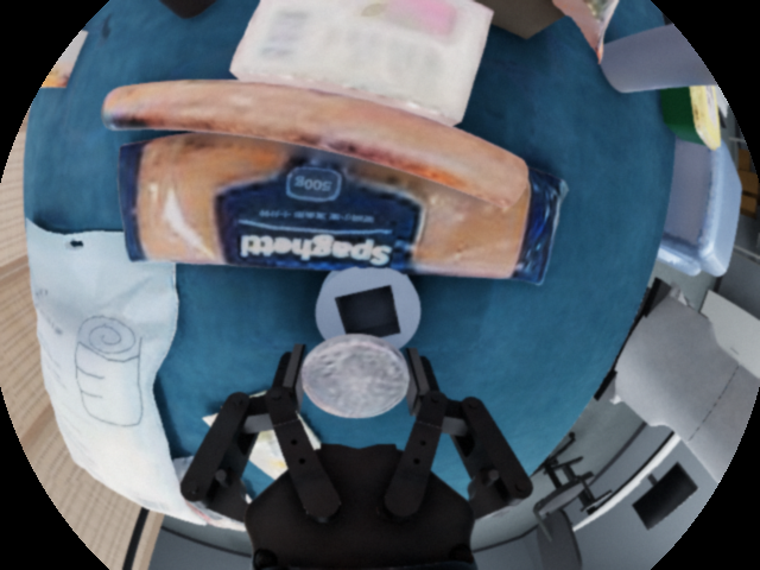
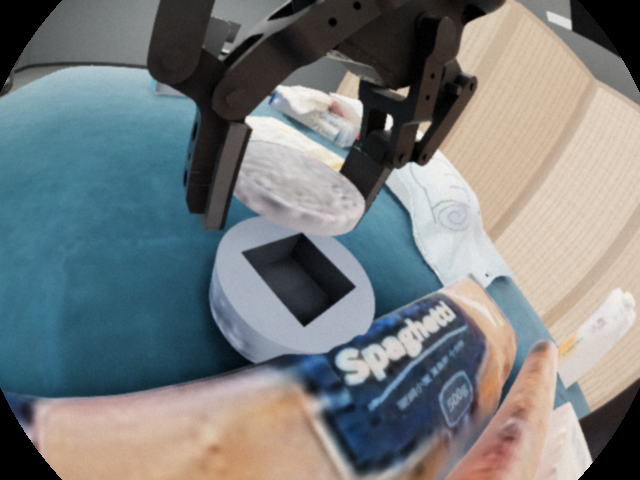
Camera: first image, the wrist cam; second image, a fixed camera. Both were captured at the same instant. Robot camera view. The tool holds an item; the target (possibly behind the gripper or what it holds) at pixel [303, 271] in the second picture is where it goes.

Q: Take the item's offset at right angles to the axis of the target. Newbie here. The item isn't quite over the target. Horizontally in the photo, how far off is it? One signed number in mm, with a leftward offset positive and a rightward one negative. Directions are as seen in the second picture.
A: +18.3 mm
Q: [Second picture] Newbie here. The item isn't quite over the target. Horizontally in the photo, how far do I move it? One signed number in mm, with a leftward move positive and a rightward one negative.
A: -18.3 mm
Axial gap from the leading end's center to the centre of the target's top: 12.9 mm
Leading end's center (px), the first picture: [355, 377]
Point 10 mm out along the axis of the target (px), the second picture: [315, 251]
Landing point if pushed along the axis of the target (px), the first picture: [354, 363]
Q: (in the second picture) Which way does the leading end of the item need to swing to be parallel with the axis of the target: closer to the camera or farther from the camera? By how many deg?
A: 1 degree farther
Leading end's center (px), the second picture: [293, 185]
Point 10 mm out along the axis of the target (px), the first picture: [369, 325]
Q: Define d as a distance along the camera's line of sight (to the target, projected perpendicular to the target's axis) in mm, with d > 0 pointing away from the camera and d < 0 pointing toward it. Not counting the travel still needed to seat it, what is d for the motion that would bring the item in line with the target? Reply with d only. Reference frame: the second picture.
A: -28.8
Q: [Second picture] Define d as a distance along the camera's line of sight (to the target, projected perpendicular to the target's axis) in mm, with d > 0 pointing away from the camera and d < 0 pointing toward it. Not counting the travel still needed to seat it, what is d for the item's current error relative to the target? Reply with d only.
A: 28.8
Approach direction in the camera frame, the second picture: [-0.44, 0.71, 0.55]
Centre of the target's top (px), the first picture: [368, 316]
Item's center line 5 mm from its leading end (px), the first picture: [355, 383]
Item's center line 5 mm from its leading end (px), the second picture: [297, 175]
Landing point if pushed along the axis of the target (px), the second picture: [281, 210]
